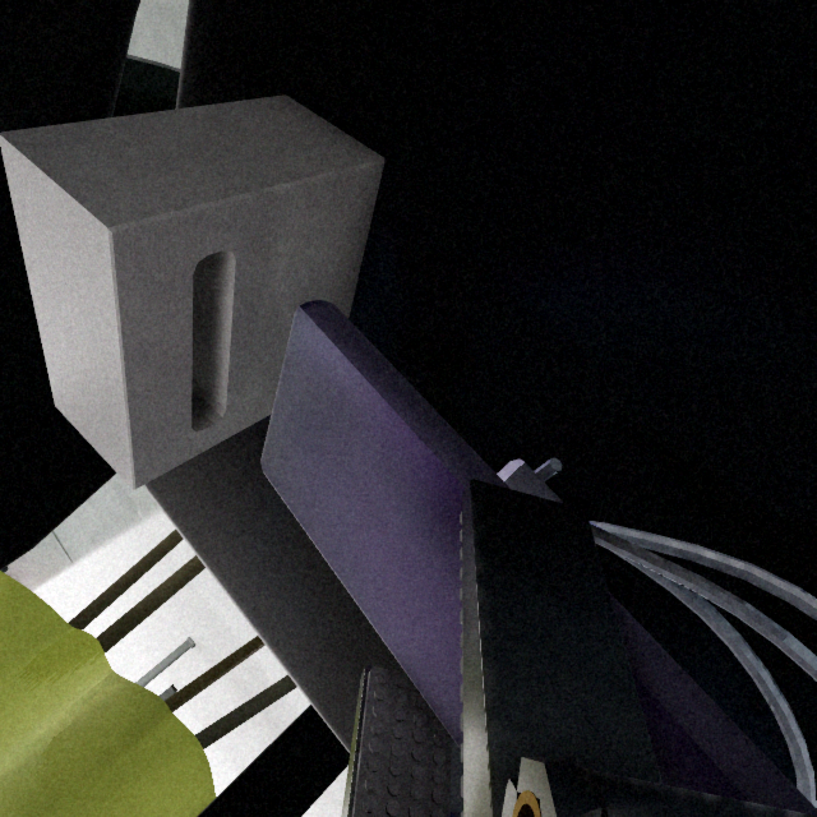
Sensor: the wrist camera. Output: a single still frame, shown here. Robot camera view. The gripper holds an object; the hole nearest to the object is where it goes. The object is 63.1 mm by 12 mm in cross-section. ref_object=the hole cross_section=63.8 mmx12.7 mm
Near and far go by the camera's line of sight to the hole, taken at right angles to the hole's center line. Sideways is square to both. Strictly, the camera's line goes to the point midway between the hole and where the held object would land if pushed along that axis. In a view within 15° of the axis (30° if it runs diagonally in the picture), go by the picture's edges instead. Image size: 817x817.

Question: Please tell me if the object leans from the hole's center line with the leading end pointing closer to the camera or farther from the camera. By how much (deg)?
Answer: 7° farther
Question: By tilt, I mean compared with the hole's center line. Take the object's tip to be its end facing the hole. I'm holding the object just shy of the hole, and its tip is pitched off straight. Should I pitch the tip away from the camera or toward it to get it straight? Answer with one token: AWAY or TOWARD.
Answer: TOWARD
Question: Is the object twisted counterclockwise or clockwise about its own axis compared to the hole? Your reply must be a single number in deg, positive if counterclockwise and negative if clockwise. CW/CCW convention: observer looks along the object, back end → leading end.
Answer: -5
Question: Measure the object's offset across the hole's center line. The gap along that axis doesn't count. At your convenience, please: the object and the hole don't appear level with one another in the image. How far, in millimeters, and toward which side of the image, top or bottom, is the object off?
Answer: Toward the top, 7 mm
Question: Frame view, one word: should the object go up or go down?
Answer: down
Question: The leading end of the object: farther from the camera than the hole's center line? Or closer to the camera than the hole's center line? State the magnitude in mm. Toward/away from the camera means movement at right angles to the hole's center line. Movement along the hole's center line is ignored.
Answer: 9 mm farther
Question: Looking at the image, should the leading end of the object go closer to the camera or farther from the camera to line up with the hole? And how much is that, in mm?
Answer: 9 mm closer
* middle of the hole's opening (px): (211, 350)
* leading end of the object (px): (288, 387)
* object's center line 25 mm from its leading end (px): (337, 447)
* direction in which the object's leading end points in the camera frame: [-0.60, -0.65, 0.46]
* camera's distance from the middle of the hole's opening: 18.3 cm
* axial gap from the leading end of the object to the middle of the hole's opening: 20 mm
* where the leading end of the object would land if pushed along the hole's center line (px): (242, 347)
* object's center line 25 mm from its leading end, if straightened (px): (350, 441)
